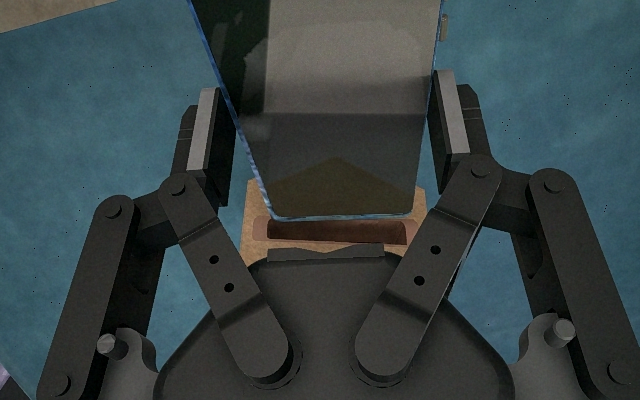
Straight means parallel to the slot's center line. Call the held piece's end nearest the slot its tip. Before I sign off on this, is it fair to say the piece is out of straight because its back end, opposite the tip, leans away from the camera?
No

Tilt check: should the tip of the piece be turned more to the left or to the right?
left

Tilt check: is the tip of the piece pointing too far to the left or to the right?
right

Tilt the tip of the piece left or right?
Left
